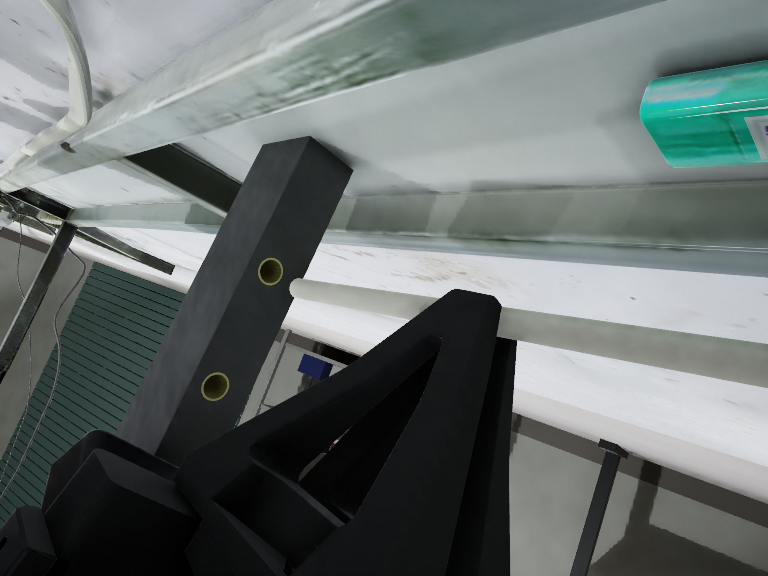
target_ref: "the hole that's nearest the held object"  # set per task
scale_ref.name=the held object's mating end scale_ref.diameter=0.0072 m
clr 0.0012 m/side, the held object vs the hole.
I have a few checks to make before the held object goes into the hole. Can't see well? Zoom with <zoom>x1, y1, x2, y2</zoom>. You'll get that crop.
<zoom>190, 220, 360, 390</zoom>
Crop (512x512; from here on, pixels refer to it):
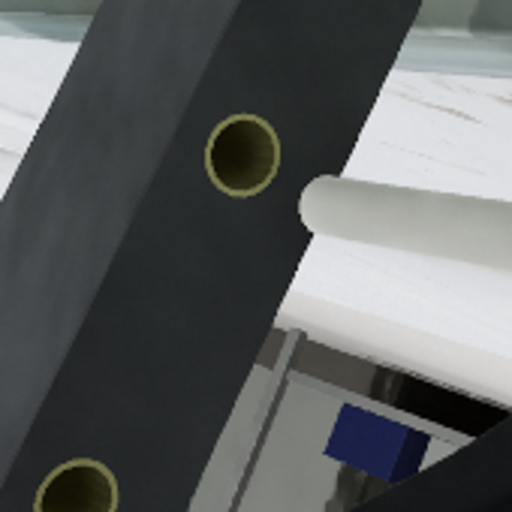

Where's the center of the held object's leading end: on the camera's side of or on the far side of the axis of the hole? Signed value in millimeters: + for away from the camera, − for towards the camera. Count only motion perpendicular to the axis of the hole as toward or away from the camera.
-5.6

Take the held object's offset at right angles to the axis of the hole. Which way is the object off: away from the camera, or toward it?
toward

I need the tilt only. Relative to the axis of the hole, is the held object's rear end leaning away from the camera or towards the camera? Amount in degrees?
away, 1 degree

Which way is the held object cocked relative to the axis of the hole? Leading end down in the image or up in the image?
down

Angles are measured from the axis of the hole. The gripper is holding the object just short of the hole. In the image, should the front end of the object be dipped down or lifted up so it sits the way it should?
up
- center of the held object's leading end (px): (322, 205)
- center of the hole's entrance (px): (243, 155)
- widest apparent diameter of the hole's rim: 71 px
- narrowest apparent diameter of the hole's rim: 63 px
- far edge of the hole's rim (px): (274, 162)
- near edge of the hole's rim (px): (211, 148)
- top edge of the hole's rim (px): (250, 120)
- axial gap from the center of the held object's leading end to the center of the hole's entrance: 31.4 mm
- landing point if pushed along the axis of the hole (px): (199, 178)
